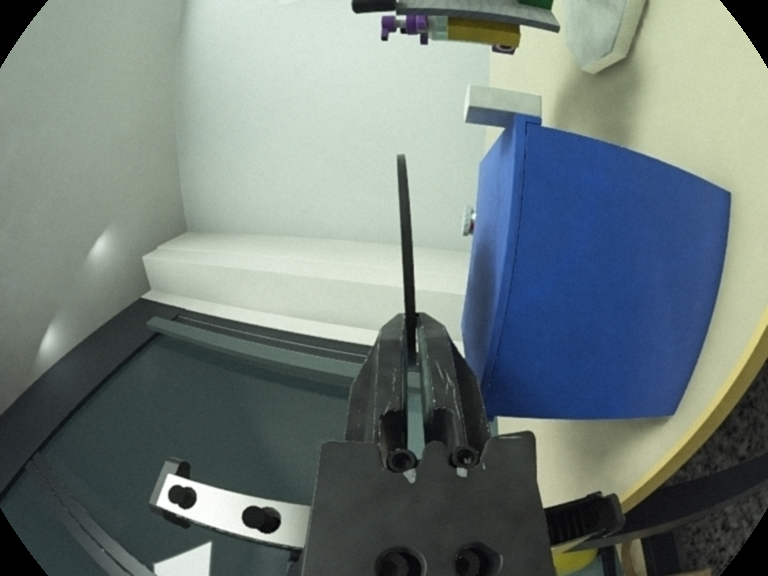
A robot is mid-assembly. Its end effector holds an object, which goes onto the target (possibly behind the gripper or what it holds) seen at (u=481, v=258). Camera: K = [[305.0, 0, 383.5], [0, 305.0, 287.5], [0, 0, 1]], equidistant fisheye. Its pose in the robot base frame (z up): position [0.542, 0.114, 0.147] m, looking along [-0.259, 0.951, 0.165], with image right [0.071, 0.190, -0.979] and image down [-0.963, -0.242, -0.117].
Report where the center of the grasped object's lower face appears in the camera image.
(411, 261)
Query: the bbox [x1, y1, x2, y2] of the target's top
[460, 111, 516, 421]
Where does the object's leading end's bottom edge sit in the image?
(415, 362)
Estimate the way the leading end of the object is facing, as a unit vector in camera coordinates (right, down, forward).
[1.00, -0.05, -0.07]
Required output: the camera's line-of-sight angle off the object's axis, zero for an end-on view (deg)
89°
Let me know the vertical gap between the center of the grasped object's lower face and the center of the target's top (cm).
3.7 cm
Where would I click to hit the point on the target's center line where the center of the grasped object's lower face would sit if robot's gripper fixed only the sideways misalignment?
(415, 250)
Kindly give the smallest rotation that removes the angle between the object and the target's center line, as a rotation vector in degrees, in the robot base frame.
[-8, 8, 0]
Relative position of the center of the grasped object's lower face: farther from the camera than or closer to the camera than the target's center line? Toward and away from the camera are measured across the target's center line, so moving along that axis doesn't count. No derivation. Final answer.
closer
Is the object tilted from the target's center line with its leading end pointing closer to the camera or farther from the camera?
farther
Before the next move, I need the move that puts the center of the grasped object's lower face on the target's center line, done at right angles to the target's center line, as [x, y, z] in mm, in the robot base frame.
[2.7, 22.6, 0.0]
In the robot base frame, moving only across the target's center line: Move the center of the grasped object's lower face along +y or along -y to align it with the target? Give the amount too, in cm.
Unclear from this view: probably between 1.6 cm +y and 2.8 cm +y. I'd look again from closer, or from another side.
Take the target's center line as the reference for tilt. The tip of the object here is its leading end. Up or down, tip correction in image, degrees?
Down 9°
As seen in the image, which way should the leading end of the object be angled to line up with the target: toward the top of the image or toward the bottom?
bottom
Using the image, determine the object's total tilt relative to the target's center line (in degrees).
11°
